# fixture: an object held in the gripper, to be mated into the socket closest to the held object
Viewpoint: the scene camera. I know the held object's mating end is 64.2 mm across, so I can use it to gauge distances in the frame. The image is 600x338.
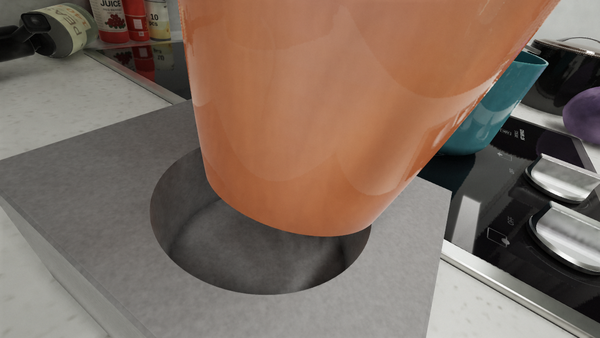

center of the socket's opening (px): (268, 191)
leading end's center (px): (294, 179)
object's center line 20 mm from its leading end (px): (313, 114)
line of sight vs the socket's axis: 47.5 deg
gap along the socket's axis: 7.3 mm
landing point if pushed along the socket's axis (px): (291, 197)
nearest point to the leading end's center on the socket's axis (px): (270, 173)
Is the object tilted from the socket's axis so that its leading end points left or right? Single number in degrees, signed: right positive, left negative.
-5.5
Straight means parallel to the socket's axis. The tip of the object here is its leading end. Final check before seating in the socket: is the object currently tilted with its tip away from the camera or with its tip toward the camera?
It is tilted with its tip 11.3° toward the camera.
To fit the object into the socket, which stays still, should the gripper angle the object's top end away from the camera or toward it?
Angle the top end 11.3 degrees toward the camera.
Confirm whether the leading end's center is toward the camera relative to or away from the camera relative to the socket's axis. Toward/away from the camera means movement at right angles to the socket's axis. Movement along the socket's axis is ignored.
toward
